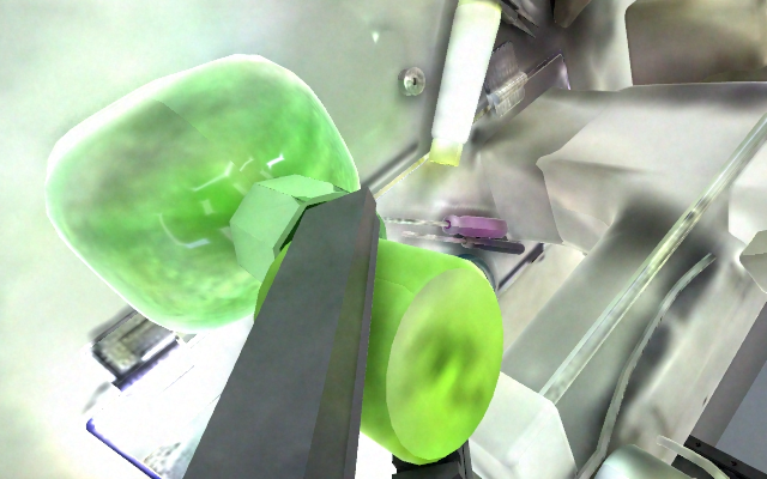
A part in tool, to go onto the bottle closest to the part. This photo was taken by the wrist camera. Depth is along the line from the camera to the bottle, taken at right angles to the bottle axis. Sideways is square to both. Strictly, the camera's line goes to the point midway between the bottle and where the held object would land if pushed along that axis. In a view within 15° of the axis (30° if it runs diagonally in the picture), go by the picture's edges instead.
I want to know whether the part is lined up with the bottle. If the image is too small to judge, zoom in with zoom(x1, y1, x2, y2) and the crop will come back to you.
zoom(110, 60, 510, 460)
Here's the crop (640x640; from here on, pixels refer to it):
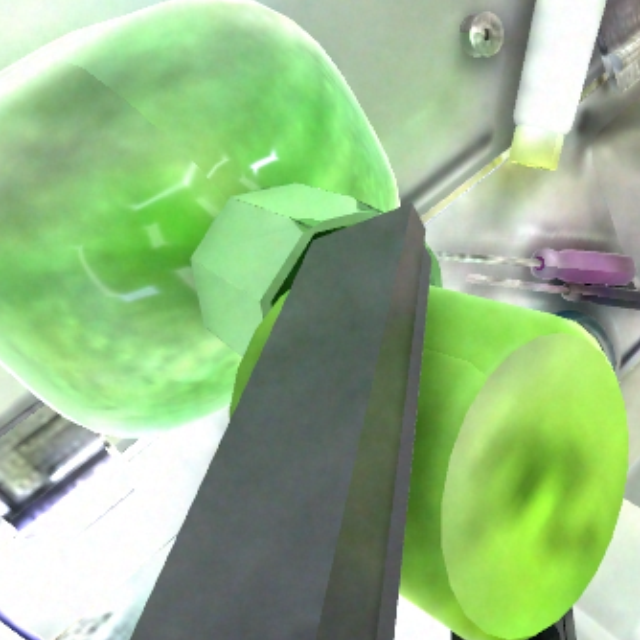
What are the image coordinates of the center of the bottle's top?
x=362, y=312
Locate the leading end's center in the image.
x=350, y=398
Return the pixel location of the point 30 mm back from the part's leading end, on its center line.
x=528, y=451
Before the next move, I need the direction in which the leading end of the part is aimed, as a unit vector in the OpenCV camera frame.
[-0.70, -0.07, 0.71]
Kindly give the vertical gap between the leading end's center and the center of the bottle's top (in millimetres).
7 mm
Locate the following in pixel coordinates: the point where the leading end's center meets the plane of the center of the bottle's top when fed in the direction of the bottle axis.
x=325, y=380
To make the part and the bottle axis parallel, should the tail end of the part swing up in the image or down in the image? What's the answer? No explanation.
down
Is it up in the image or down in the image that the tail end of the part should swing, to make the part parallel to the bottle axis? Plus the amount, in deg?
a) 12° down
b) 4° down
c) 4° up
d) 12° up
a
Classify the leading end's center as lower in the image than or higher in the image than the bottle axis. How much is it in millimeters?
lower, 11 mm
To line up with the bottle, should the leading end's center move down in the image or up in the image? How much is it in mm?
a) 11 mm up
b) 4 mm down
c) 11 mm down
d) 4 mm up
a
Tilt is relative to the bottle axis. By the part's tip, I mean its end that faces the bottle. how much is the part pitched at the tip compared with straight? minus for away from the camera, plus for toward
+2°
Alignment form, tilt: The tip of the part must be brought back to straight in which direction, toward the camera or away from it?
The tip must be brought back 2° away from the camera.
